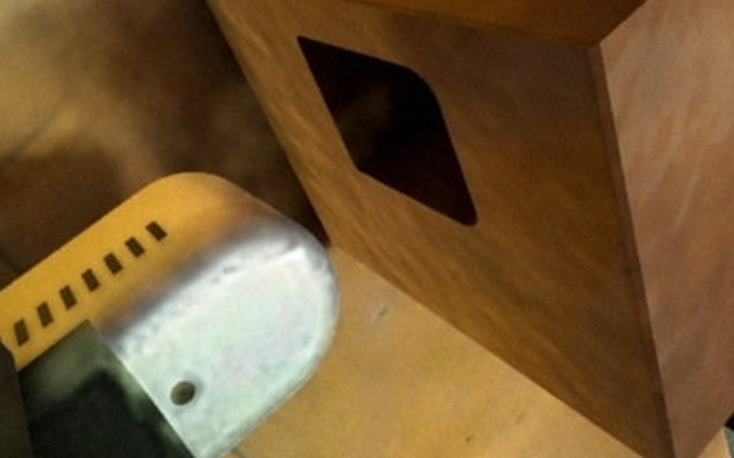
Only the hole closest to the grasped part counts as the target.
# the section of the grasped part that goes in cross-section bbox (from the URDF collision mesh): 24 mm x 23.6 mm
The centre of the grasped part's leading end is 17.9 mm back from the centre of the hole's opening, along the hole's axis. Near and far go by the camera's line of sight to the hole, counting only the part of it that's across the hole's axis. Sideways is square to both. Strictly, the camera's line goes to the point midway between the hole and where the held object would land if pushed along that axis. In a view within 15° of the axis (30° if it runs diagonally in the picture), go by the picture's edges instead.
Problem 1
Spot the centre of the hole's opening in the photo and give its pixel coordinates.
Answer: x=384, y=130

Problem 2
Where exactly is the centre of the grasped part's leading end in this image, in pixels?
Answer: x=288, y=226

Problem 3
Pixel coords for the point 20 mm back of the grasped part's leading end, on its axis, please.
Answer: x=159, y=330

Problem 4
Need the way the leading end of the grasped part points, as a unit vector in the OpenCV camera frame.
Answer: [0.77, -0.57, 0.28]

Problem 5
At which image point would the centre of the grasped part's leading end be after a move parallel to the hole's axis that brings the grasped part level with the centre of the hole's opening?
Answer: x=388, y=142

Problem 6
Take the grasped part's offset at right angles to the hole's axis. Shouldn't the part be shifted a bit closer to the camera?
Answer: Yes

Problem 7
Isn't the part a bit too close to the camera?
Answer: No

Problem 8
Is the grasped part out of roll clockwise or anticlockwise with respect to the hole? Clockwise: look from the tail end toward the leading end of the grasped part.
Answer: anticlockwise

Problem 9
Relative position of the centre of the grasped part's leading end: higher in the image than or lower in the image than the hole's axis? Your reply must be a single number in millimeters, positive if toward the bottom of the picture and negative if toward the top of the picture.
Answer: 2

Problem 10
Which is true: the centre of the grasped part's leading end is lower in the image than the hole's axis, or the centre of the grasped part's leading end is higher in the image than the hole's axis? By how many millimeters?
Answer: 2 mm lower

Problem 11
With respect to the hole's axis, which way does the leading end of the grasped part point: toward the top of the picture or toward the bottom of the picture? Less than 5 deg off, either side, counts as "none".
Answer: none
